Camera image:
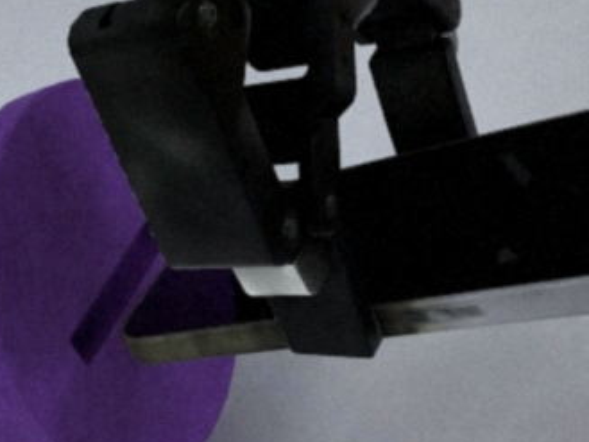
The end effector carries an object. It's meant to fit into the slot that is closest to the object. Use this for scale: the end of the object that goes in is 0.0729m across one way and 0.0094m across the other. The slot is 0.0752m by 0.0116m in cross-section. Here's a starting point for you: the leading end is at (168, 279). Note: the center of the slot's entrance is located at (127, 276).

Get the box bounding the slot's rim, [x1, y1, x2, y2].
[69, 195, 177, 368]
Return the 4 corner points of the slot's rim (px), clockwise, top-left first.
(162, 195), (177, 222), (87, 368), (69, 339)
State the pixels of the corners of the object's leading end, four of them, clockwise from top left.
(202, 210), (216, 233), (131, 355), (115, 331)
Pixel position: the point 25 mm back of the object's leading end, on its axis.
(234, 267)
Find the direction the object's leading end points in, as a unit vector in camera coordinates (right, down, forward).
[-0.67, 0.15, 0.73]
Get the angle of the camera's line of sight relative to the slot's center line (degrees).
53
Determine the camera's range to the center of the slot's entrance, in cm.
37.1 cm
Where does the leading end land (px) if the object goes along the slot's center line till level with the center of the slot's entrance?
(112, 289)
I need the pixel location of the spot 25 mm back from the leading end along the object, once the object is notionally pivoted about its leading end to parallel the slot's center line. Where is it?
(238, 267)
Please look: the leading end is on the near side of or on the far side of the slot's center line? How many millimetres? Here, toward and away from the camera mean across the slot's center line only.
8.9 mm to the near side
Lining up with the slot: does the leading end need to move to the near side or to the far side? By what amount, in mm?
8.9 mm to the far side
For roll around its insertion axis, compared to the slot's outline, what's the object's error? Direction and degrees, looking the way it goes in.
Clockwise 2°
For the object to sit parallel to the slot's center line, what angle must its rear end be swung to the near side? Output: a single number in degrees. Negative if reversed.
-5
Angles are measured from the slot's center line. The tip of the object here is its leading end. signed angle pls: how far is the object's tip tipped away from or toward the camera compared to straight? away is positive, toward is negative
+5°
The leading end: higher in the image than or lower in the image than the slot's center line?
Lower
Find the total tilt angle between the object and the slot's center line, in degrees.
5
